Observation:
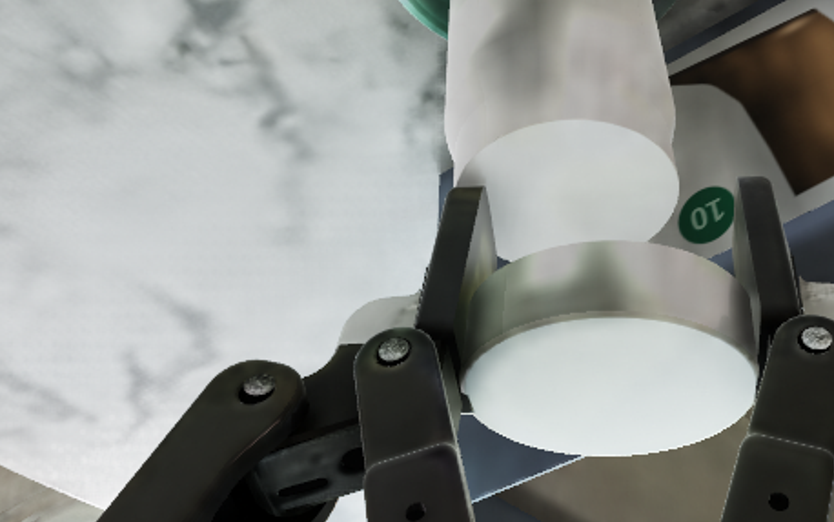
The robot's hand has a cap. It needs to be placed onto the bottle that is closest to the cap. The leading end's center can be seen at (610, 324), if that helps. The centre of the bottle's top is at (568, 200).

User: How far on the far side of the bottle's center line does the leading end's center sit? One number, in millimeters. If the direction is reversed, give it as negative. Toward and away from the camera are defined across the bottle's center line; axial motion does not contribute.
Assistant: 2.0
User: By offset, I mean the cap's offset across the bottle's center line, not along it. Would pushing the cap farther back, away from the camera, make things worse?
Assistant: Yes
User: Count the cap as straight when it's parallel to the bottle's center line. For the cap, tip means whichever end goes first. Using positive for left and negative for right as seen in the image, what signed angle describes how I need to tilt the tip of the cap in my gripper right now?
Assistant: 5.4°
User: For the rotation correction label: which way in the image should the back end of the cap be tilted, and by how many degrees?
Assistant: Right, 5.4°
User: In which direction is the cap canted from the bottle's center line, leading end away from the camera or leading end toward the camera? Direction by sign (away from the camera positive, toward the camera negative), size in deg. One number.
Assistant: -2.0
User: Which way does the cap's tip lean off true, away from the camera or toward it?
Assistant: Toward
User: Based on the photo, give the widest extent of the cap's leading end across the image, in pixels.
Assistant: 286 px
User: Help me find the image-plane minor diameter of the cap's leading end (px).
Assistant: 151 px
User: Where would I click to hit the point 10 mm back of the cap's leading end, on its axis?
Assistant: (611, 376)
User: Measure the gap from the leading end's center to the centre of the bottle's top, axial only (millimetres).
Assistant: 27.7 mm
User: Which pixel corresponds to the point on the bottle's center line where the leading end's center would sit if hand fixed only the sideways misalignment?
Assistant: (578, 321)
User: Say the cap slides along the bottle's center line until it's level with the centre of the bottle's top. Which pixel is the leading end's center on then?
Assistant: (597, 204)
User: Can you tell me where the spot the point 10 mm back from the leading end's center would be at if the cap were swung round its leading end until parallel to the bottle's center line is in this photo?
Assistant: (616, 375)
